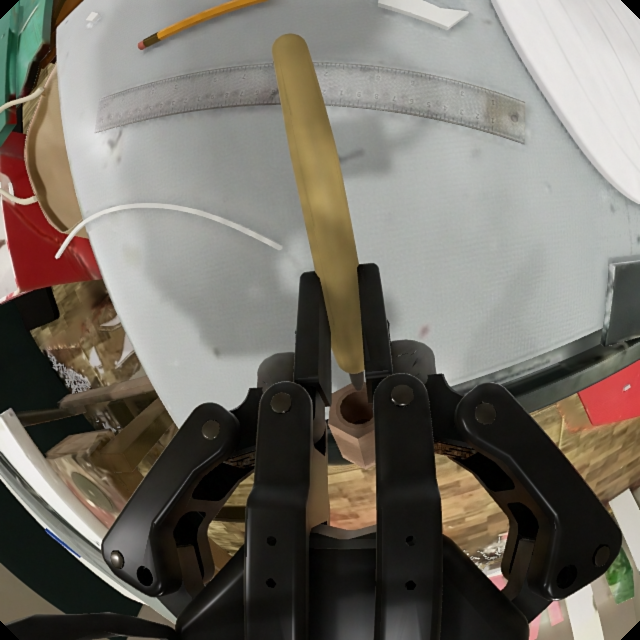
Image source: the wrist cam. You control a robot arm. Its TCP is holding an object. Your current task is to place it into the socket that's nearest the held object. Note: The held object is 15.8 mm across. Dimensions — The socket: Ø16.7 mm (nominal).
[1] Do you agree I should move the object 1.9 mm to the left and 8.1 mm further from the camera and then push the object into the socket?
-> Not yet. That move goes the wrong way. Swing the object's tail end 5° nearer to the camera, pivoting on its leading end. Move the object 1.9 mm to the left and 8.1 mm nearer to the camera. Then push it straight in.
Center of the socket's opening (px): [358, 407]
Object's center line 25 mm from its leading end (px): [352, 351]
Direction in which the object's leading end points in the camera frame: [0.19, 0.73, 0.65]
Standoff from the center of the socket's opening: 3.6 mm
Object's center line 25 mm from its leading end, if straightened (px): [352, 355]
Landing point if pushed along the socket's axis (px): [359, 391]
